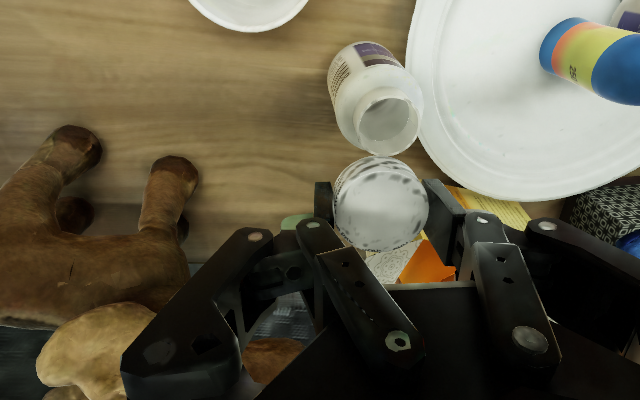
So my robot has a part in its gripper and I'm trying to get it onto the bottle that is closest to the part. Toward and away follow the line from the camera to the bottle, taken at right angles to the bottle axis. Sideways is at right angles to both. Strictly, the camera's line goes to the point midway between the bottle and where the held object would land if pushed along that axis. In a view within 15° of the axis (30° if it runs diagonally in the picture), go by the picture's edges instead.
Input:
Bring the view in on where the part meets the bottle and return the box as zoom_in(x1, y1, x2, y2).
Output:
zoom_in(270, 50, 470, 250)
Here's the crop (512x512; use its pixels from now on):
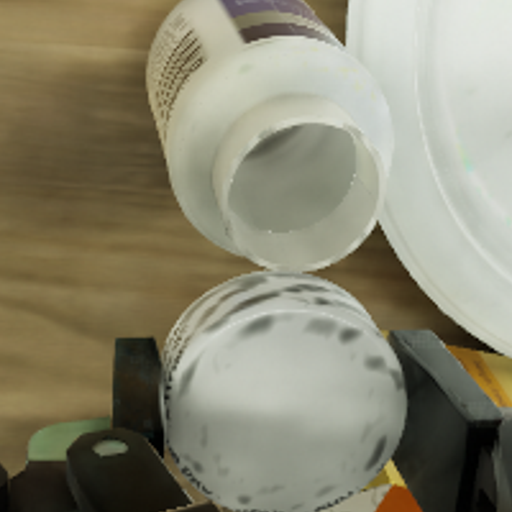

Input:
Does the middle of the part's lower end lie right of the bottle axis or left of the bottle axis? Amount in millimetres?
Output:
17.5 mm left

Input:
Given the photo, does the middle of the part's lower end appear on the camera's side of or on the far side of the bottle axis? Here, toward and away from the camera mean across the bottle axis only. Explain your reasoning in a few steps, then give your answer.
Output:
Leading end at (269, 372), bottle at (303, 198)
Gap along the axis ≈ 27.2 mm
Pushed straight on, it lands at (244, 297)
Its miss has a component of 66.5 px away from the camera
Scale that way ≈ 4.61 px/mm
Offset = 66.5 / 4.61 = 14.4 mm
Answer: Far side

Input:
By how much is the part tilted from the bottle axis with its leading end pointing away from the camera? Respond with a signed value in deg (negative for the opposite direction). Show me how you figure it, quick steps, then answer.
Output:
Leading end at (269, 372)
10 mm back along its center line: (278, 397)
If it were straight, that would be at (280, 405)
The difference has a component of 7.4 px towards the camera
At about 4.88 px/mm, that's 7.4 / 4.88 = 1.5 mm
Its back end leans asin(1.5 / 10) = 9° that way, so its leading end points away from the camera
Answer: 9

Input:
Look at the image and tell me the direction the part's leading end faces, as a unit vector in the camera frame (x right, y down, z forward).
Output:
[-0.02, -0.43, 0.90]

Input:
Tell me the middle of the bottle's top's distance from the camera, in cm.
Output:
18.8 cm

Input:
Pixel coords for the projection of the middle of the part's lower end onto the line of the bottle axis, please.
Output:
(339, 264)

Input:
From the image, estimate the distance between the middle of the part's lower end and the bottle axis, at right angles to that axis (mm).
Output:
22.7
